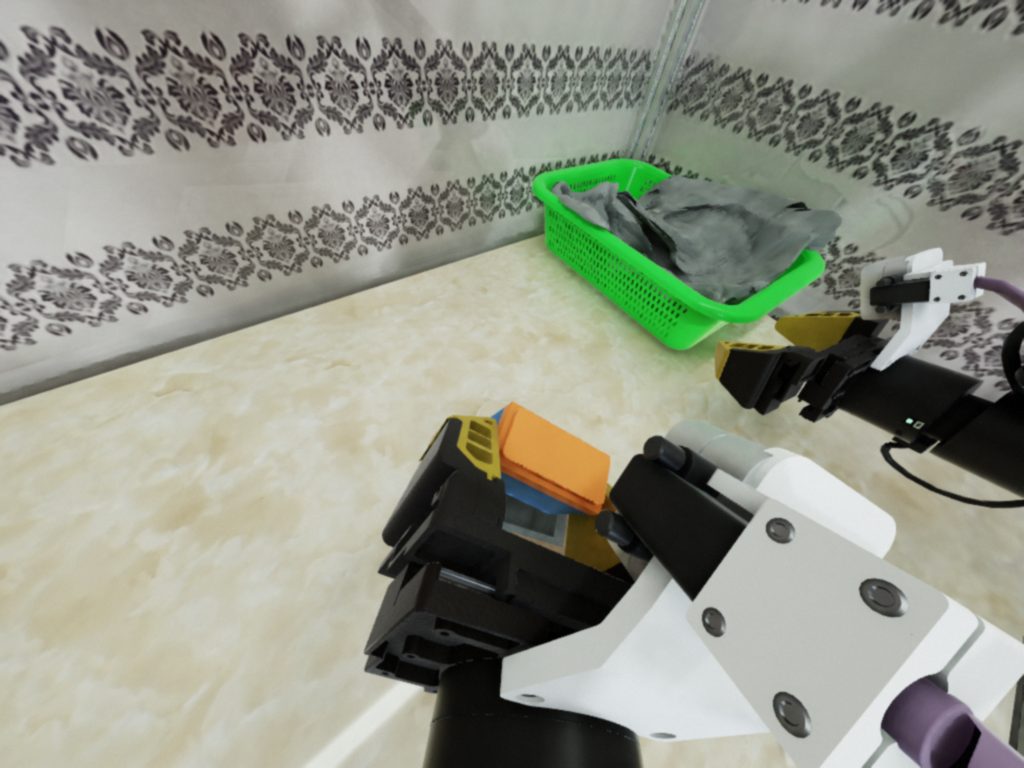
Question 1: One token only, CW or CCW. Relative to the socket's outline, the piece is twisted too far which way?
CW

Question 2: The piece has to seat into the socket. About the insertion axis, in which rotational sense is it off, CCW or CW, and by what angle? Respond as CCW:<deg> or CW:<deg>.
CW:6

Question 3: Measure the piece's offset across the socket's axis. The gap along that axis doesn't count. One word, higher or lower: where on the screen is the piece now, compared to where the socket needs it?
higher

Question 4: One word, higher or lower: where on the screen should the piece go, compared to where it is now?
lower

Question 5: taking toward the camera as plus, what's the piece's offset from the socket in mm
-2.8 mm

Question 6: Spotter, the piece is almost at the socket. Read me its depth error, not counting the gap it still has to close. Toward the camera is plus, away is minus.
-2.8 mm

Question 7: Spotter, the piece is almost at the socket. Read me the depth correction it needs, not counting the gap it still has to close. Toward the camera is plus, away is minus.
+2.8 mm
